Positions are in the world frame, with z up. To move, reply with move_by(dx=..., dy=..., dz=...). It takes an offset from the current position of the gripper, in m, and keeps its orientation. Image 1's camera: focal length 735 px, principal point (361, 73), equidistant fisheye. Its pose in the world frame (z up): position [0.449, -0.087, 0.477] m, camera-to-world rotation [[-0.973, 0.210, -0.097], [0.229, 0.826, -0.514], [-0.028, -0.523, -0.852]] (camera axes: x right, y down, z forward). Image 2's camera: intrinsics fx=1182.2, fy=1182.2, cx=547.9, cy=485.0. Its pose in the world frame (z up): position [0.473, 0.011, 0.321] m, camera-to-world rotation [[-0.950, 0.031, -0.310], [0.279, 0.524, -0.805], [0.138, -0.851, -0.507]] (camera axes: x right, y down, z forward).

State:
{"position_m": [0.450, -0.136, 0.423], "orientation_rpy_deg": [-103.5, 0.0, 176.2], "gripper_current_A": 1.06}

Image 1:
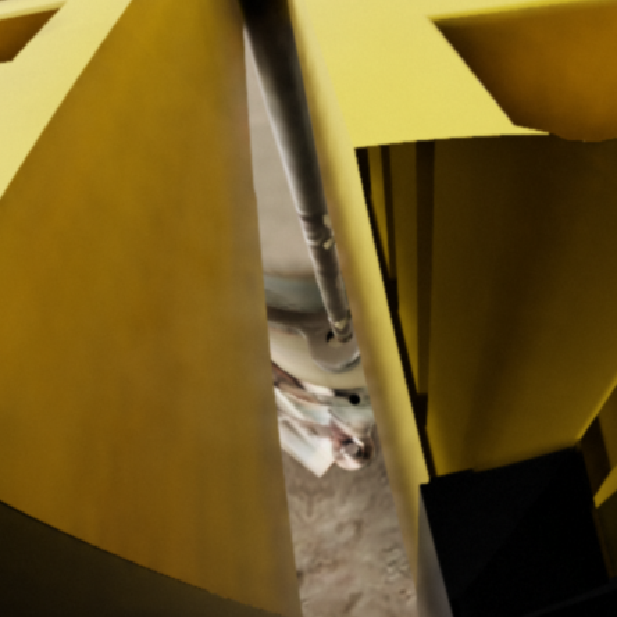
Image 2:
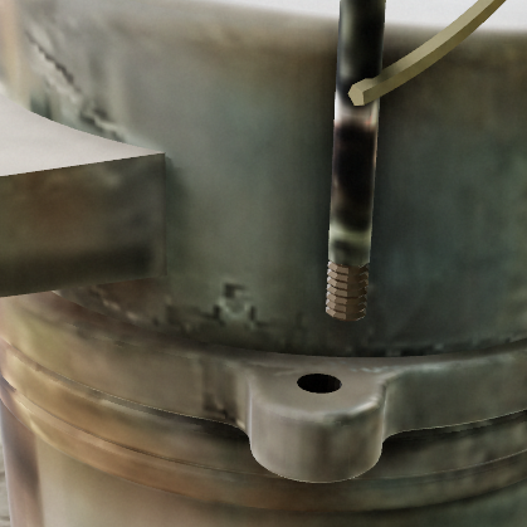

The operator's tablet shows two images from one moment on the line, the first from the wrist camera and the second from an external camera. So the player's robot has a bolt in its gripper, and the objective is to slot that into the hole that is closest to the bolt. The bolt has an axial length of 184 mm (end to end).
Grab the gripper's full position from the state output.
[0.450, -0.136, 0.423]
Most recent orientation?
[-103.5, 0.0, 176.2]
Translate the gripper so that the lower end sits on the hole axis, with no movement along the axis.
move_by(dx=0.003, dy=-0.002, dz=0.000)
